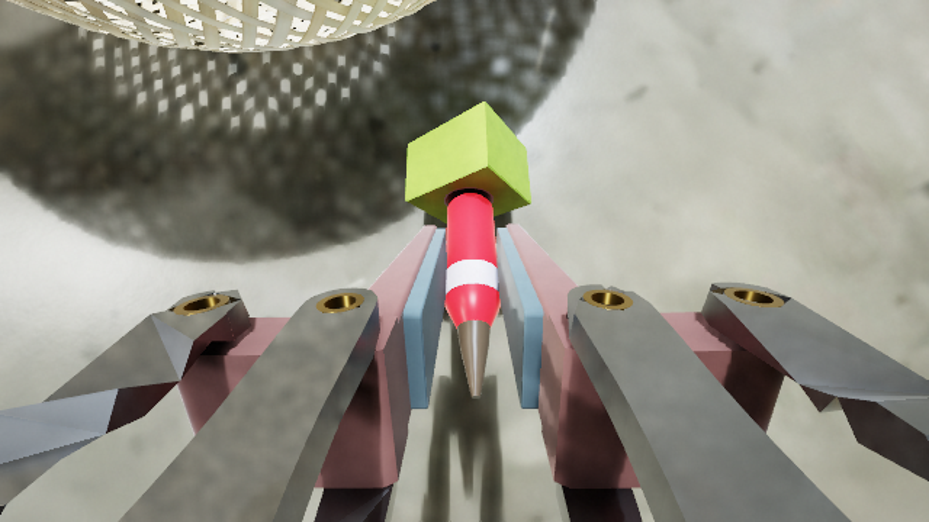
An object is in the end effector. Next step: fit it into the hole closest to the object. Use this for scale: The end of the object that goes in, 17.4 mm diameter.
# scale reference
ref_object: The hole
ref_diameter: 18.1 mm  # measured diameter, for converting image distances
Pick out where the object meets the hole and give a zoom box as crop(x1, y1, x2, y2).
crop(310, 140, 550, 380)
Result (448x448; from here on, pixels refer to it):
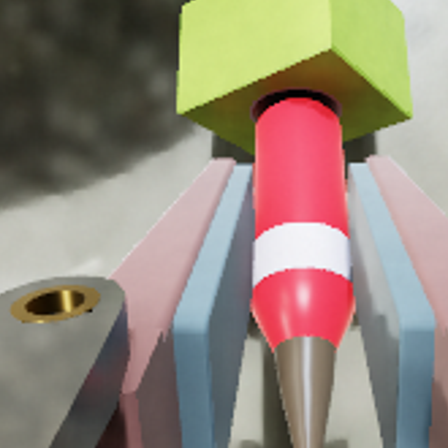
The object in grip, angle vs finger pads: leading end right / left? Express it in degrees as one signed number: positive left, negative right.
1
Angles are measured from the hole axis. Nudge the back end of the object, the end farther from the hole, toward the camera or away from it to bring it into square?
Away from it
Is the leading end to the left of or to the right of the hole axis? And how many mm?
right, 0.4 mm
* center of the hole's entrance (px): [295, 112]
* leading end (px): [297, 125]
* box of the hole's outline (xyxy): [252, 89, 338, 133]
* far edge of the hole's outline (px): [296, 133]
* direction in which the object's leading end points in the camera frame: [-0.01, -0.78, 0.62]
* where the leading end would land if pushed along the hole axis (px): [297, 111]
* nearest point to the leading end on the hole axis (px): [296, 126]
